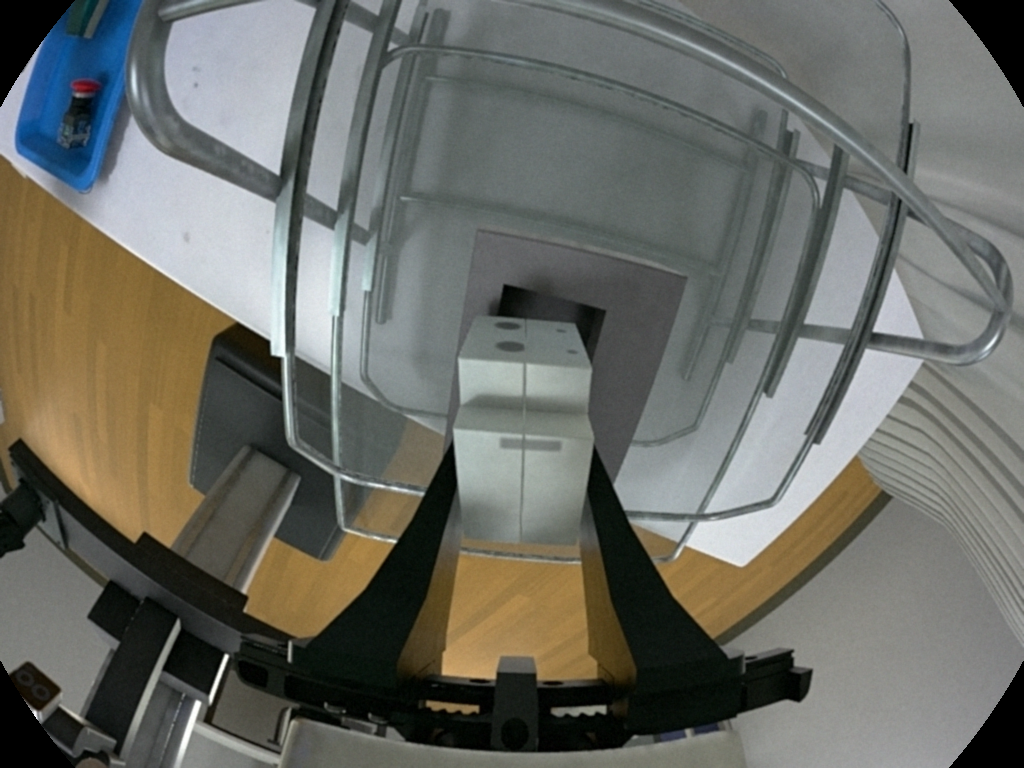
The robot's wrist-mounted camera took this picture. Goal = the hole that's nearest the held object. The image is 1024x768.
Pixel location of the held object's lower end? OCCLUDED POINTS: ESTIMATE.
(523, 405)

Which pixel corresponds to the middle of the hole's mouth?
(534, 390)

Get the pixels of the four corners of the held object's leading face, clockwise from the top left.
(475, 315), (575, 318), (560, 475), (482, 473)

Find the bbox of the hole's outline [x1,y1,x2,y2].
[470, 283, 608, 473]

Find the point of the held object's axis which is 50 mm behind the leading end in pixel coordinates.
(521, 508)

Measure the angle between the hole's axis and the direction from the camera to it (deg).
27.7 deg

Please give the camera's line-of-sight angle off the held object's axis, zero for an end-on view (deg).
33.0 deg

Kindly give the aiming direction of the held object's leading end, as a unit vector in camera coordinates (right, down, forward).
[0.03, -0.50, 0.87]

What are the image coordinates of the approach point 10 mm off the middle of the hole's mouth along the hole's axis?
(537, 402)

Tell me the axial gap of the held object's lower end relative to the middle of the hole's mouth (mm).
6.7 mm

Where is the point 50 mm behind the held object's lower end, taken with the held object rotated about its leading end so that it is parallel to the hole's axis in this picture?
(536, 499)

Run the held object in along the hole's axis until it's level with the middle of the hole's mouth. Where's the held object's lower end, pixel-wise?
(522, 396)

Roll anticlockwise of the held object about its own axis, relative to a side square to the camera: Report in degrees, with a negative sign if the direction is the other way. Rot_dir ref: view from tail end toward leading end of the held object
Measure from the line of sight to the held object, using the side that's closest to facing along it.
-0.6

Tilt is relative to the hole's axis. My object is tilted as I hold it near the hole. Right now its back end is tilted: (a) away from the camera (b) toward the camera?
a

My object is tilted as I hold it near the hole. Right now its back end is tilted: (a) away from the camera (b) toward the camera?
a

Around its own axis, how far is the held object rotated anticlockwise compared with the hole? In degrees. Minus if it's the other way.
10.6

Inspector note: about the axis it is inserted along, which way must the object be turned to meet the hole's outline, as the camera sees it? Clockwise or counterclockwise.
clockwise

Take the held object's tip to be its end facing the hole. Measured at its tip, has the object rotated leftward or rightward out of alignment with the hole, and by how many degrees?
Rightward, 5.0°

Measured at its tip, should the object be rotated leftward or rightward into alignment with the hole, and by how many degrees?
Leftward, 5.0°

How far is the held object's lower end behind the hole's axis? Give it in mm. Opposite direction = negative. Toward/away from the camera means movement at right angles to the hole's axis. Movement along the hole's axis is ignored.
1.9

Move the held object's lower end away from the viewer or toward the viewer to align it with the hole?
toward

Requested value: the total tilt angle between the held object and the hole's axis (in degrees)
5.8 deg
